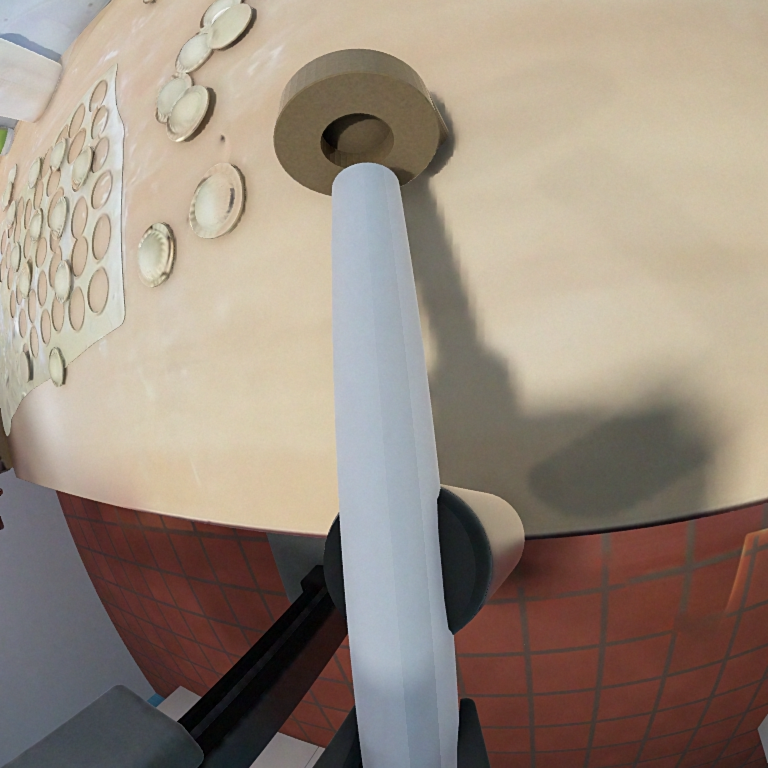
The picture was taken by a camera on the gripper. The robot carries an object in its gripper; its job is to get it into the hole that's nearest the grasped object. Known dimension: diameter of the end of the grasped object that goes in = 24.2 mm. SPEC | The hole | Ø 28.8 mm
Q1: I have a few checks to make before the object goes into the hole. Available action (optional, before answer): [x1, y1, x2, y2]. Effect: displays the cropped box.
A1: [170, 50, 610, 490]
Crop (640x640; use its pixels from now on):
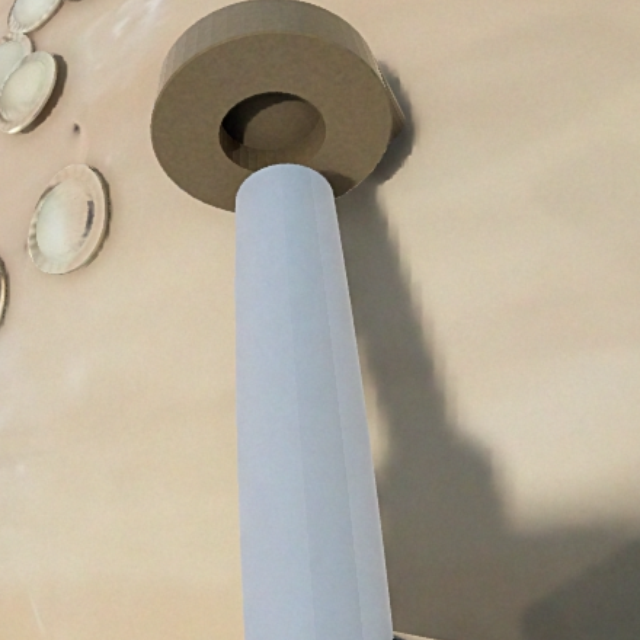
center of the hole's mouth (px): [272, 134]
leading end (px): [284, 200]
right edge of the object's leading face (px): [333, 197]
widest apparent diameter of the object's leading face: 97 px
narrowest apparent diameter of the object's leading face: 72 px
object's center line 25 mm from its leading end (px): [290, 271]
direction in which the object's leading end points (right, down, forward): [-0.08, -0.93, 0.36]
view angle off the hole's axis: 36°
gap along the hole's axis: 24 mm
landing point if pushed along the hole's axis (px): [279, 145]
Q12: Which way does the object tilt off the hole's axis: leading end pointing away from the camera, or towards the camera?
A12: away
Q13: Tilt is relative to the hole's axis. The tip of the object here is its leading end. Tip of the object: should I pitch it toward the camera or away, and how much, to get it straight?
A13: Toward, 4°
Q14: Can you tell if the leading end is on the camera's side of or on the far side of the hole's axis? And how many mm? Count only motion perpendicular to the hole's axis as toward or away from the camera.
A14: 4 mm to the far side
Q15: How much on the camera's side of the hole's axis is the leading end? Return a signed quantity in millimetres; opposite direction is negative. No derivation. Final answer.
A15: -4
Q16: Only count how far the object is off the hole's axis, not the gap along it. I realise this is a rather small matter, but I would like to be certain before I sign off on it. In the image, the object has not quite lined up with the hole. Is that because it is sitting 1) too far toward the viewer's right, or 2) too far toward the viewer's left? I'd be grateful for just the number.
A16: 1
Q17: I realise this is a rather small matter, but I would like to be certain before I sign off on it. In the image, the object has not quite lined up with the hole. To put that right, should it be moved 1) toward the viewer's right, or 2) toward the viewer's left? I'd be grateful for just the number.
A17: 2
